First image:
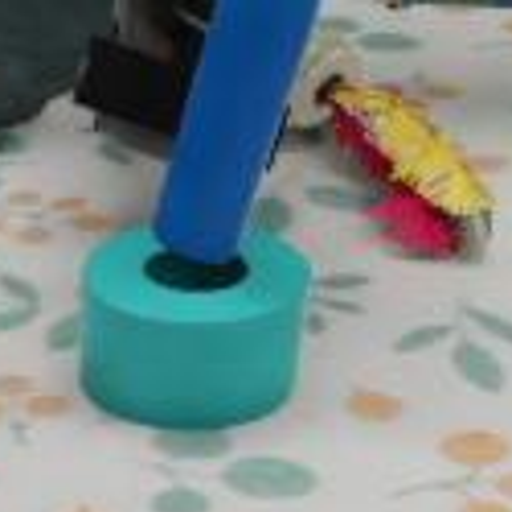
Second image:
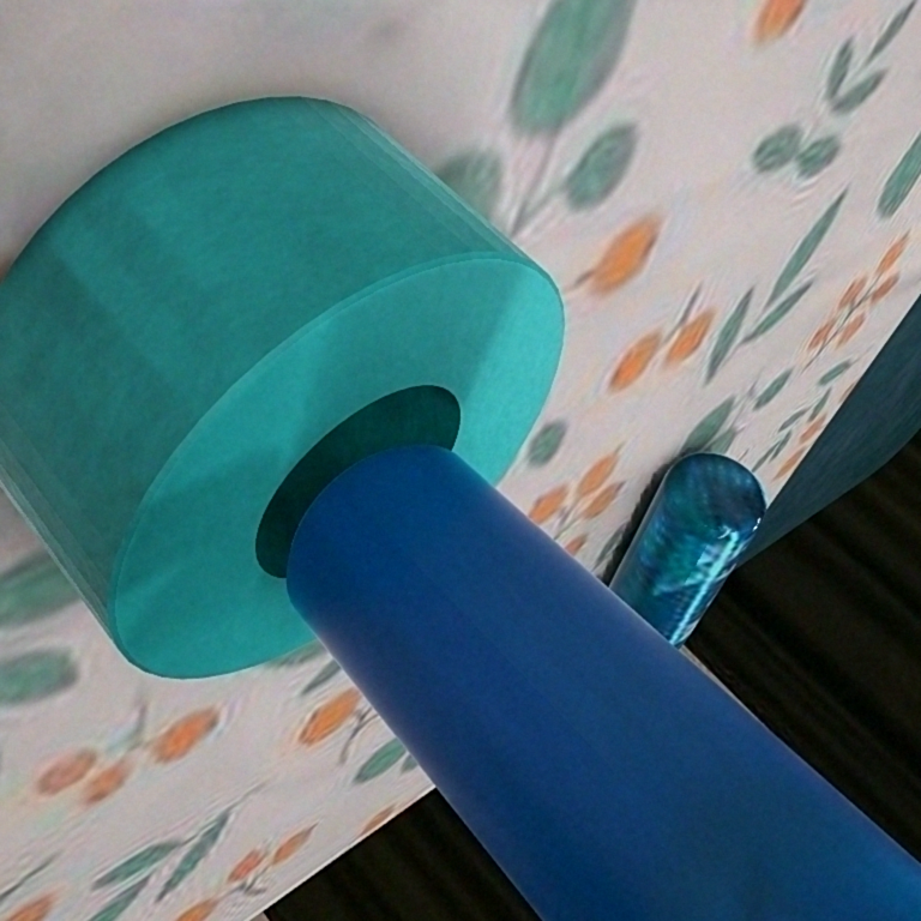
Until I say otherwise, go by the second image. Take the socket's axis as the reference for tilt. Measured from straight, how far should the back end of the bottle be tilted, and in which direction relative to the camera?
16°, away from the camera
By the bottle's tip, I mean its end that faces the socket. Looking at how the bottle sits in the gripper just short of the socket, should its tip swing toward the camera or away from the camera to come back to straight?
Its tip should swing 16° toward the camera.
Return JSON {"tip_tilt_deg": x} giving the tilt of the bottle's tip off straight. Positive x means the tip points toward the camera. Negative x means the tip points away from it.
{"tip_tilt_deg": -16}
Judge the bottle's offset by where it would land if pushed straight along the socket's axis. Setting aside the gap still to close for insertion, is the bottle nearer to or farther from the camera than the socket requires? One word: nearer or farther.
farther
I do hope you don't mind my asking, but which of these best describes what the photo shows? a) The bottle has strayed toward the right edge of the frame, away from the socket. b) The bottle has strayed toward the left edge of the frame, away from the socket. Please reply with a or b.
b
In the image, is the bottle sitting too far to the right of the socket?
No
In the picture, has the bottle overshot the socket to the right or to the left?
It has overshot to the left.
